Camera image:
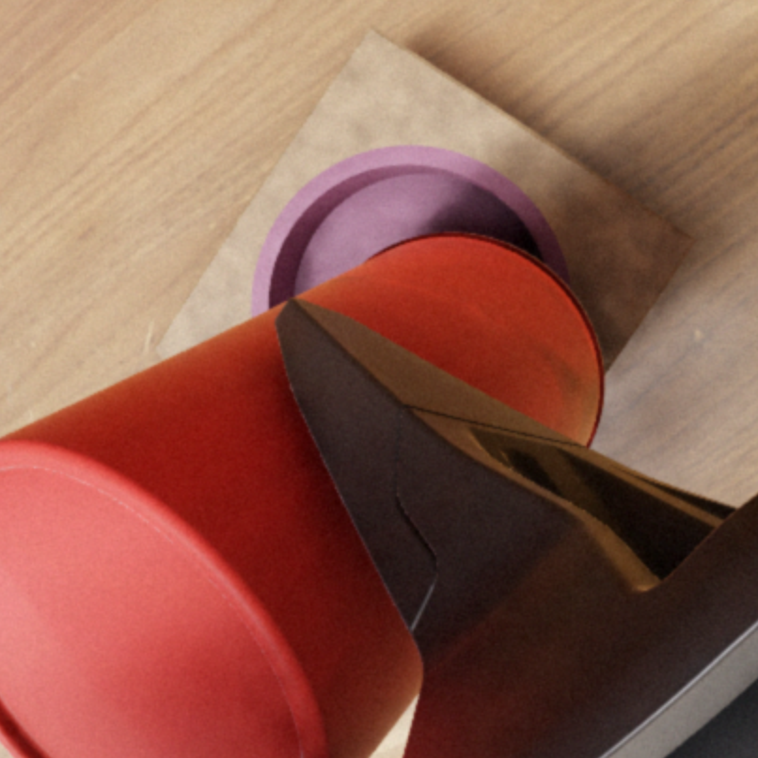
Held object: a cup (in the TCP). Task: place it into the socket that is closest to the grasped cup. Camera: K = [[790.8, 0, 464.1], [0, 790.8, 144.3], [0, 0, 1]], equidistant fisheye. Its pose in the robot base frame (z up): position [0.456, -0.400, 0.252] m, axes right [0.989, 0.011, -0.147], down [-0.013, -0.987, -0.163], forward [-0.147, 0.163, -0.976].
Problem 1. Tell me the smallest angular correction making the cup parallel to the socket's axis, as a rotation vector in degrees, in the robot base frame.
[-7, 6, 0]
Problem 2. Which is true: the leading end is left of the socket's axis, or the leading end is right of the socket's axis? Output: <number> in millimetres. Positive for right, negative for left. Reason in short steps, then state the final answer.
Leading end at [455, 379], socket at [404, 310]
Gap along the axis ≈ 15.0 mm
Pushed straight in, it lands at [464, 372]
Its miss has a component of 59.5 px right
Scale that way ≈ 3.66 px/mm
Offset = 59.5 / 3.66 = 16.3 mm
=> 16.3
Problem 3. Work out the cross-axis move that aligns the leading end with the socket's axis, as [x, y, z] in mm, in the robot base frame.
[-16.5, 16.5, 0.0]
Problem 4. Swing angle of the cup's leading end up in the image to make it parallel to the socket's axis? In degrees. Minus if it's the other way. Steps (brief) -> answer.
Leading end at [455, 379]
50 mm back along its center line: [387, 440]
If it were straight, that would be at [413, 413]
The difference has a component of 28.7 px down in the image
At about 5.1 px/mm, that's 28.7 / 5.1 = 5.6 mm
Its rear end leans asin(5.6 / 50) = 6° that way, so its leading end points up in the image
=> -6
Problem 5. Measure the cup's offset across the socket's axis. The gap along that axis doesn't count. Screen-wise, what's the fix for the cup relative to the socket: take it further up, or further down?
Take it further up on the screen.
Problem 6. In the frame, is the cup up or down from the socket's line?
It's down from the line in the frame.
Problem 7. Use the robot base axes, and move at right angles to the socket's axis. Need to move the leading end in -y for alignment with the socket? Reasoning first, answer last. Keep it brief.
Move right ≈ -16.3 mm, along [1.00, 0.01, 0.00]
Move down in the image ≈ -16.7 mm, along [0.01, -1.00, 0.00]
y: -16.3 × 0.01 + -16.7 × -1.0 = 16.5 mm
=> No
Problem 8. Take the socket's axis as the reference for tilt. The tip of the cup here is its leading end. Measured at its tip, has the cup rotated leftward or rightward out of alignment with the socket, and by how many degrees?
Rightward, 6°
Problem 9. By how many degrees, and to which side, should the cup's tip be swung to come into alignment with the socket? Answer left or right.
6 degrees, left
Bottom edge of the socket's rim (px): [405, 453]
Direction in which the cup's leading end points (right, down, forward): [0.25, 0.05, 0.97]
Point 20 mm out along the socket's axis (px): [386, 313]
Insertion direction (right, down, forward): [0.15, 0.16, 0.98]
